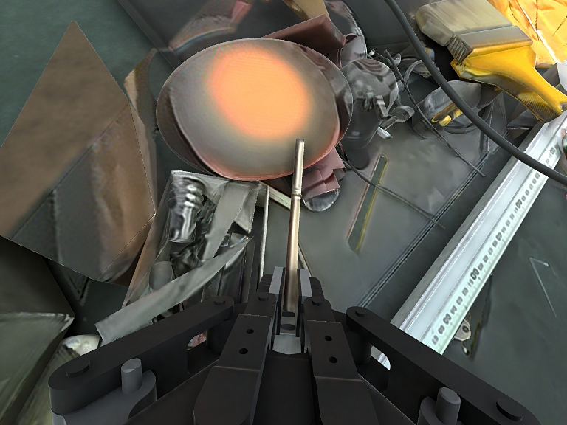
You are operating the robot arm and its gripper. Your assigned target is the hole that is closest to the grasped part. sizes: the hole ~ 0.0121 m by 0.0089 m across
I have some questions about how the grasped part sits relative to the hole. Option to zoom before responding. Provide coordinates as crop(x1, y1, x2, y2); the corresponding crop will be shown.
crop(240, 250, 340, 350)
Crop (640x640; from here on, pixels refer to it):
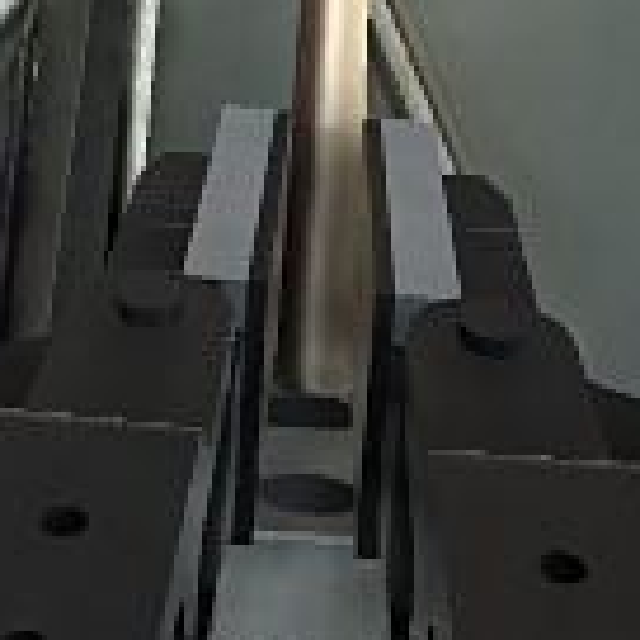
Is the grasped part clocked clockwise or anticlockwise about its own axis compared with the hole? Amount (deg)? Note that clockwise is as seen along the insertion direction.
2° anticlockwise
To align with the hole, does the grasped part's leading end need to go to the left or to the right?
Left
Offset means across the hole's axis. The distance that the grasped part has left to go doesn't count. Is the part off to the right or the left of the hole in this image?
The right
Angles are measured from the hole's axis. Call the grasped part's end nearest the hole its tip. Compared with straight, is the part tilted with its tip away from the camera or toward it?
It's tilted with its tip toward the camera.
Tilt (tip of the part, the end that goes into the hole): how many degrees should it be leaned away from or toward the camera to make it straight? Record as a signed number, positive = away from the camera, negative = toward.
4°
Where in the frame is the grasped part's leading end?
(313, 391)
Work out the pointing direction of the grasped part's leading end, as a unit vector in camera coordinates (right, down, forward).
[-0.07, 0.98, -0.17]
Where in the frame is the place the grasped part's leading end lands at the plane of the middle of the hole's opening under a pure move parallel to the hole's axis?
(311, 419)
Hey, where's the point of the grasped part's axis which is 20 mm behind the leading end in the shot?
(327, 178)
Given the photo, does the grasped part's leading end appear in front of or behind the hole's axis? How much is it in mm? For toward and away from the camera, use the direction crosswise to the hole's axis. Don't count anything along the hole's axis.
1.8 mm in front
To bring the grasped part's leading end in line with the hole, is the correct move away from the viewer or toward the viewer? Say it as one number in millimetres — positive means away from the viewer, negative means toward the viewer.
1.8
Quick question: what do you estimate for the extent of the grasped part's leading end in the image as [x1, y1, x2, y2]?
[269, 382, 357, 398]
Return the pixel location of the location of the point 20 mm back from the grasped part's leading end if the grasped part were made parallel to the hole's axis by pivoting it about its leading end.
(326, 180)
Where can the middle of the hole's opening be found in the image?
(295, 412)
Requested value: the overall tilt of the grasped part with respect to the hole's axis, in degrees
4
